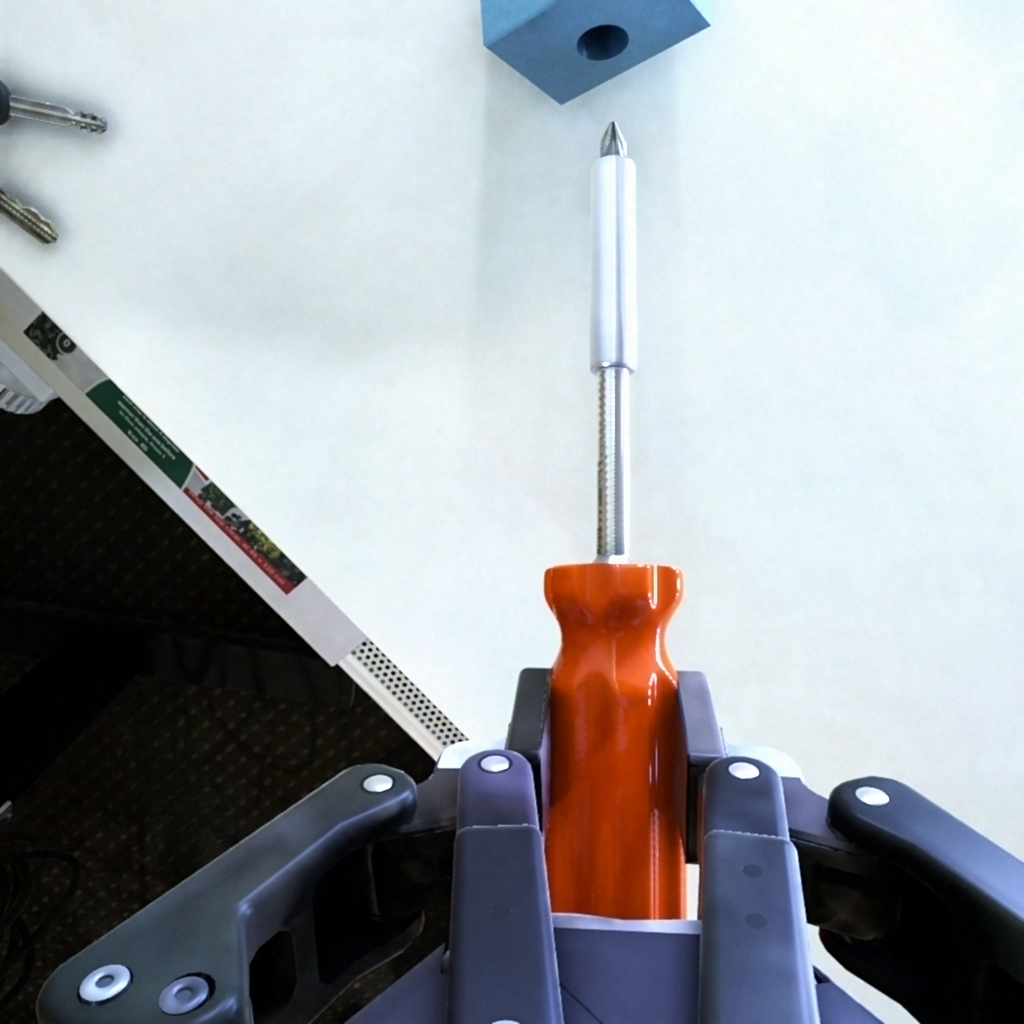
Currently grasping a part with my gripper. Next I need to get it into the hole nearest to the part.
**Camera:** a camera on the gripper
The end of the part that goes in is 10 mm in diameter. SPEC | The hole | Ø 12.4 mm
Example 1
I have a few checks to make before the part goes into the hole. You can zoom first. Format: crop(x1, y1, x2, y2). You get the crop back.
crop(440, 0, 760, 320)
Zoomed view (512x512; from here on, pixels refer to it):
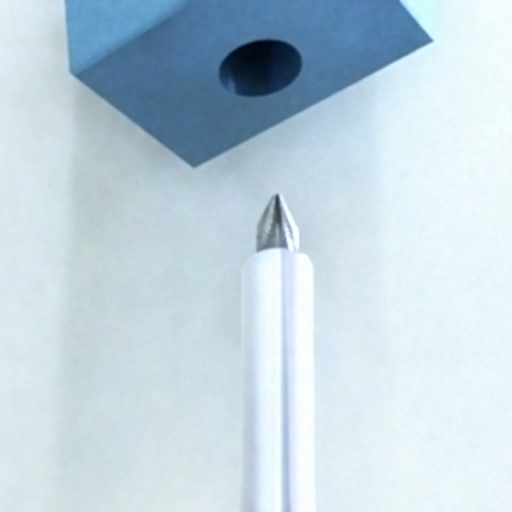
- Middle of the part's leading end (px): [277, 195]
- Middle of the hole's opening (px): [260, 68]
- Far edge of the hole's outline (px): [262, 96]
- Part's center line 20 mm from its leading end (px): [276, 325]
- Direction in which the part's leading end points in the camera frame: [0.02, -0.99, 0.15]
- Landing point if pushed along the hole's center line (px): [263, 54]
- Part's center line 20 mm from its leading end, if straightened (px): [289, 324]
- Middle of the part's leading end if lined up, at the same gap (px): [273, 208]
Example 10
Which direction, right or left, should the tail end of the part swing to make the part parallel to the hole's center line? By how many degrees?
Right, 5°
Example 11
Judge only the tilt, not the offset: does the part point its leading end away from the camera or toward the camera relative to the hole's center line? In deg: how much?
Away, 1°
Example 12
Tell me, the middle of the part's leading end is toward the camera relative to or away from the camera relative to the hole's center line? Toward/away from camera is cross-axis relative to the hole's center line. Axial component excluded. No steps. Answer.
Toward
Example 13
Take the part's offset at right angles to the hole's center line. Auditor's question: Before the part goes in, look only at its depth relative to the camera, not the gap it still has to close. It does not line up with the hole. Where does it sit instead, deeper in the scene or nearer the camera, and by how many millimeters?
Nearer the camera, 2.9 mm
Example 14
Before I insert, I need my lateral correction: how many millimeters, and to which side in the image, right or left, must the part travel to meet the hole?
0.7 mm, left
